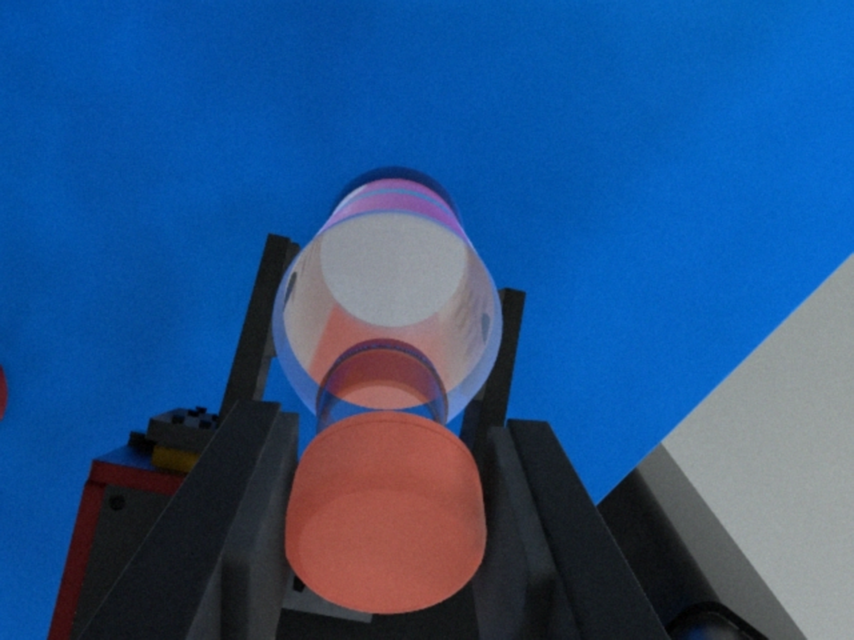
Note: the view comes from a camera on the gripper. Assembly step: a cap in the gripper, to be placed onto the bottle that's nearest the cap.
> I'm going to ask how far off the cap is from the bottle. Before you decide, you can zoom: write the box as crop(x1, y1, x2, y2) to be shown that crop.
crop(190, 260, 520, 590)
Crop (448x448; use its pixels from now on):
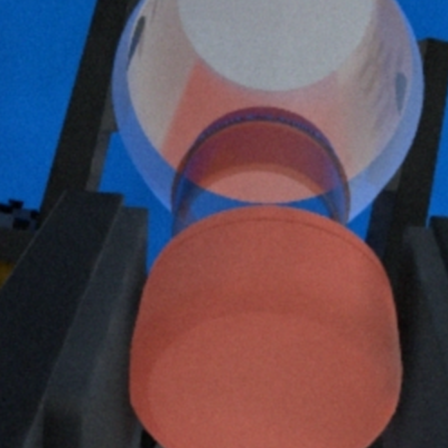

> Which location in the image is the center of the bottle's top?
(258,242)

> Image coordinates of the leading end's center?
(269,301)

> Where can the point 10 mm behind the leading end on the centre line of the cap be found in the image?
(265,363)

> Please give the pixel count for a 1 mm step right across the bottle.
6.9

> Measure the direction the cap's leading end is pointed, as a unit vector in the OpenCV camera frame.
[-0.01, -0.49, 0.87]

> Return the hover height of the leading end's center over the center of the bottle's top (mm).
23.0

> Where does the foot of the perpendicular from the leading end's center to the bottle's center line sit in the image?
(252,332)

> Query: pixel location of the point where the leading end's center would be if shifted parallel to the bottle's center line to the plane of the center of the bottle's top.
(271,215)

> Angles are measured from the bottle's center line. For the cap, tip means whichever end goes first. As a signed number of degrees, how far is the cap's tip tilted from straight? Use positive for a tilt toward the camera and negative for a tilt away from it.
+11°

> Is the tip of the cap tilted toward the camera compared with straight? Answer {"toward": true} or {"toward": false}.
{"toward": true}

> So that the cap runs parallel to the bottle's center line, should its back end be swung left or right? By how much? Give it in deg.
1 degree right

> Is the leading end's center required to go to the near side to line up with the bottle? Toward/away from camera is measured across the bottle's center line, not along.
No

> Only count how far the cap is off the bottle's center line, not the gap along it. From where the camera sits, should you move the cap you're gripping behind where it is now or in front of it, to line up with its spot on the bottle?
Behind
